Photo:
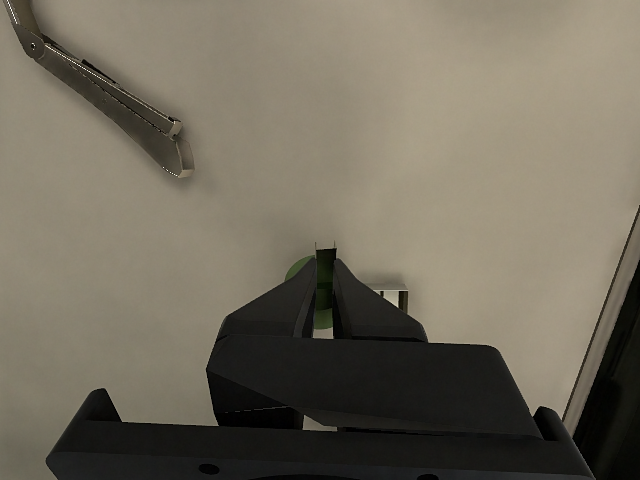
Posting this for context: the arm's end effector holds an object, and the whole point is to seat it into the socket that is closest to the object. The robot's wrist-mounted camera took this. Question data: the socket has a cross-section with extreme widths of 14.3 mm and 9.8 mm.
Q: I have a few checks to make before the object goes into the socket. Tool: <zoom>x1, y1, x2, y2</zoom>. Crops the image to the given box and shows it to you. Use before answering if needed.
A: <zoom>270, 230, 370, 330</zoom>
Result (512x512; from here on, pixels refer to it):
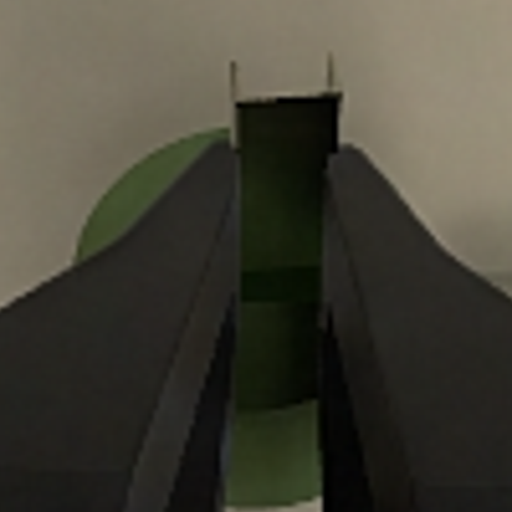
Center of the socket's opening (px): [247, 259]
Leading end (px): [281, 248]
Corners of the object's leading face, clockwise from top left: [231, 233], [324, 225], [330, 263], [237, 272]
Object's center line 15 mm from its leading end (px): [283, 150]
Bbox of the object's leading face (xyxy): [231, 225, 330, 272]
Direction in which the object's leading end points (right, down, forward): [-0.01, 0.67, 0.74]
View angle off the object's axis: 35.5°
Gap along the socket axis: 1.4 mm
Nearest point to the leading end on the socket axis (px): [246, 251]
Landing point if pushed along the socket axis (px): [281, 256]

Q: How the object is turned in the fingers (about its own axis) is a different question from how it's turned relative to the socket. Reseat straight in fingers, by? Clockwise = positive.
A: +8.9°

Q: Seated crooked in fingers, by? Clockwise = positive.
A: -8.9°

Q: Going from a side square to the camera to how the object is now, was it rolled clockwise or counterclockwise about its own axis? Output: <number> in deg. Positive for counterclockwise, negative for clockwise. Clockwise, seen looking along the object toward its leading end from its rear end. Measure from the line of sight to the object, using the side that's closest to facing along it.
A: 8.6

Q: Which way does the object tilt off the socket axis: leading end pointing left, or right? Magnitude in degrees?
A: 3.7° left

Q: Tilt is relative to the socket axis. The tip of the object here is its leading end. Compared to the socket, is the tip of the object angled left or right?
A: Left.
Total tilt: 3.7°
